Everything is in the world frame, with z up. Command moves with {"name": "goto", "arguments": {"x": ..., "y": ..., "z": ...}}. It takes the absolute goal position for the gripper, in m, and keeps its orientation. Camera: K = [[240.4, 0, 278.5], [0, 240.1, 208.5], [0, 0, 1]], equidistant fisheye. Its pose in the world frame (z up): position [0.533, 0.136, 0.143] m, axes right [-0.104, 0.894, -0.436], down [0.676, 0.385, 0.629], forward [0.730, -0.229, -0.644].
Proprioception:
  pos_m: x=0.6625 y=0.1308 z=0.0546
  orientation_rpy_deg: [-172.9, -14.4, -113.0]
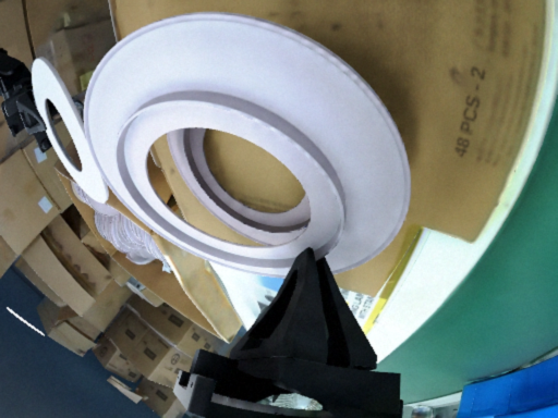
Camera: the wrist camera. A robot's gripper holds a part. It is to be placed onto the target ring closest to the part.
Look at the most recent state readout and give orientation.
[-172.9, -14.4, -113.0]
